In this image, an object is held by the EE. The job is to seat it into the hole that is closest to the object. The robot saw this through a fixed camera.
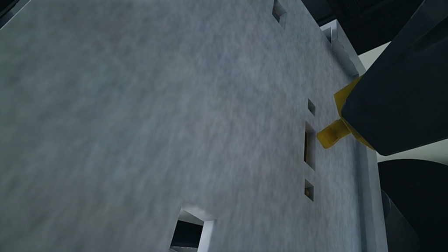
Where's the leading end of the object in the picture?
[327, 136]
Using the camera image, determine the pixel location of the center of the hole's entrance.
[310, 144]
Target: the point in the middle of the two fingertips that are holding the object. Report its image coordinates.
[378, 108]
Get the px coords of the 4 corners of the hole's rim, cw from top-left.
[306, 121], [315, 131], [315, 169], [304, 159]
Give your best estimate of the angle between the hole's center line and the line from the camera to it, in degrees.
65.7°
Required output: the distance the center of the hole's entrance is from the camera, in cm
15.0 cm
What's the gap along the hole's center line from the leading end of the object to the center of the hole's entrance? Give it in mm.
13 mm
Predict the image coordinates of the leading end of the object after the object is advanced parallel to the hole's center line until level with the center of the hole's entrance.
[300, 144]
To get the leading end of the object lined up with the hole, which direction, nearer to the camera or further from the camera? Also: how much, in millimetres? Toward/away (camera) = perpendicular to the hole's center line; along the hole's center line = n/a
further, 10 mm
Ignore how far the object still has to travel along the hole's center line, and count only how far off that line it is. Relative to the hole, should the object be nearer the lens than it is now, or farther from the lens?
Farther
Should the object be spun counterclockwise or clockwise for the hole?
Counterclockwise
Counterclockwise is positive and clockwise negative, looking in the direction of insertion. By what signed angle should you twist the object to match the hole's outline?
+40.5°
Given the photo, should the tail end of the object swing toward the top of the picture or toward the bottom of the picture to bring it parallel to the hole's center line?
down
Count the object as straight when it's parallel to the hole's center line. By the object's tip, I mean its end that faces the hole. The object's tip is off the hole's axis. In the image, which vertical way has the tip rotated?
Down
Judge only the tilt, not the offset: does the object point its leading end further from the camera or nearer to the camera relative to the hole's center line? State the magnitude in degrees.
further, 4.6°
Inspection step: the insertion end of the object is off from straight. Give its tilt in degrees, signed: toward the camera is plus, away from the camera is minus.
-4.6°
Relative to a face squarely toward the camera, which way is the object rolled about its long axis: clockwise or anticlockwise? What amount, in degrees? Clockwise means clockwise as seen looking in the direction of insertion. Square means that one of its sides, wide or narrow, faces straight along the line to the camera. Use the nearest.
anticlockwise, 3.4°
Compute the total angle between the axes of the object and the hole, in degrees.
13.8°
